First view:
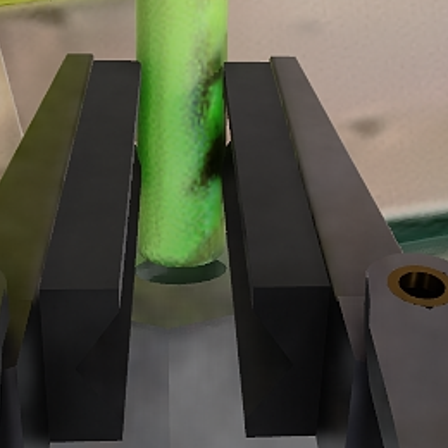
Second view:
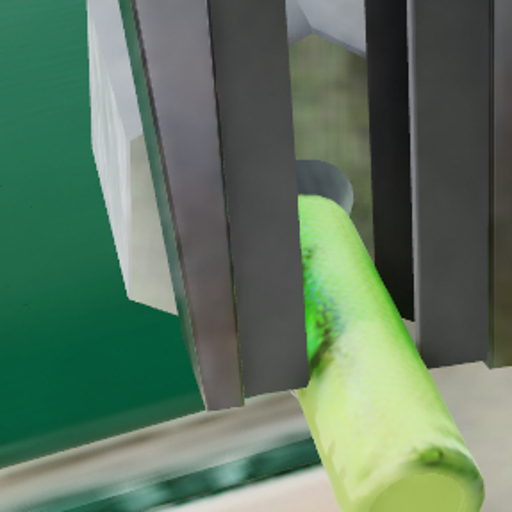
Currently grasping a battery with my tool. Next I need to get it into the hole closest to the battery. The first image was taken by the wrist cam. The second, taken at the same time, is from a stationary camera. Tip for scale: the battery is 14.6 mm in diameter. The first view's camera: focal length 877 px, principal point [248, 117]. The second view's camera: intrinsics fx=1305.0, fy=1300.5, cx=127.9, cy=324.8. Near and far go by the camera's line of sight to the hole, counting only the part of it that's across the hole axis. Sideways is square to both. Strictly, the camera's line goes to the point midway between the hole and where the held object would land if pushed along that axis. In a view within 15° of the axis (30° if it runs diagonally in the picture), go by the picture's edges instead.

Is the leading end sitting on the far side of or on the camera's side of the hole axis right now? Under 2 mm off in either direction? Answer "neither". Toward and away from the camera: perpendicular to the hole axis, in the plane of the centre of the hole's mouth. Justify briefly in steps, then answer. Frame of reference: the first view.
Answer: The first view: leading end at [181, 252], hole at [180, 269]
The second view: leading end at [298, 239], hole at [297, 207]
Let g be the gap along the axis, d the offset away from the first view's camera, and s the offset to the right in the first view
s ≈ 0.2 mm
In the first view it looks 2.8 mm out along the axis: 0.95 g + 0.31 d = 2.8
In the second view it looks 4.0 mm out along the axis: 0.63 g + 0.74 d - 0.25 s = 4.0
Solving: g = 1.6 mm, d = 4.1 mm
Answer: Far side
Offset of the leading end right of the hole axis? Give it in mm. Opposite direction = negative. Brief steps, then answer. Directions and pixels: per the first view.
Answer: Leading end at [181, 252], hole at [180, 269]
Gap along the axis ≈ 1.6 mm
Pushed straight in, it lands at [181, 261]
Its miss has a component of 1.3 px right
Scale that way ≈ 5.98 px/mm
Offset = 1.3 / 5.98 = 0.2 mm
Answer: 0.2
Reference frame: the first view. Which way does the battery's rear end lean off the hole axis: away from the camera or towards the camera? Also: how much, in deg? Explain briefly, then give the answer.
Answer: If it were straight, the battery would be seen about 73° from end-on
It's seen about 69° from end-on
Its rear end leans 73 - 69 = 4° towards the camera, so its leading end points away from the camera
Answer: Towards, 4°
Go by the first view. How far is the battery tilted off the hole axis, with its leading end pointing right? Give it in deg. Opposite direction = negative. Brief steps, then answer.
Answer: Leading end at [181, 252]
30 mm back along its center line: [181, 78]
If it were straight, that would be at [179, 76]
The difference has a component of 2.5 px right
At about 6.13 px/mm, that's 2.5 / 6.13 = 0.4 mm
Its rear end leans asin(0.4 / 30) = 1° that way, so its leading end points left
Answer: -1
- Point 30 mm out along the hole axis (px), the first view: [178, 88]
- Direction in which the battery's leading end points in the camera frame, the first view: [-0.02, 0.98, 0.22]
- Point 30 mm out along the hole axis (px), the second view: [361, 356]
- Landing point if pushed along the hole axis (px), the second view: [295, 232]
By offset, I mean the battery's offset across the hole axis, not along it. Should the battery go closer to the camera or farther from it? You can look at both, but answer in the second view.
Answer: Closer
